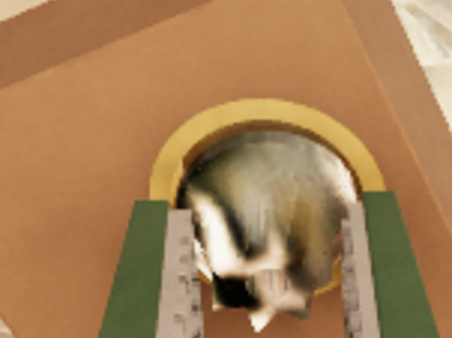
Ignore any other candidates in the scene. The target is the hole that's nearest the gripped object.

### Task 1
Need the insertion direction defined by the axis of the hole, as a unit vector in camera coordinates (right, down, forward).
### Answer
[0.03, -0.56, 0.83]
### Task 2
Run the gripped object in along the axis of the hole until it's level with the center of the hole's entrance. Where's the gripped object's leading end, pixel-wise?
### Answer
[268, 195]
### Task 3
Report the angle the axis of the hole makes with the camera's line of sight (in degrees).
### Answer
33°
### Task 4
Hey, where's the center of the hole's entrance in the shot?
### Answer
[268, 205]
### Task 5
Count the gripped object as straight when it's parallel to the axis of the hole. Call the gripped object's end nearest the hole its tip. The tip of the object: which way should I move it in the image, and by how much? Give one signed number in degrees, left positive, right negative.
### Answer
-7°
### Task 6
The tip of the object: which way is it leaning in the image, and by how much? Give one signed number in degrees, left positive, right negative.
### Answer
7°
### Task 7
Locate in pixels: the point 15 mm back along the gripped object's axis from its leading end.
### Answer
[268, 271]
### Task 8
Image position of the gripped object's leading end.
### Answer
[266, 207]
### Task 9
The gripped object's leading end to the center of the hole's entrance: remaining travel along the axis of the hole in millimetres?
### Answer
3 mm
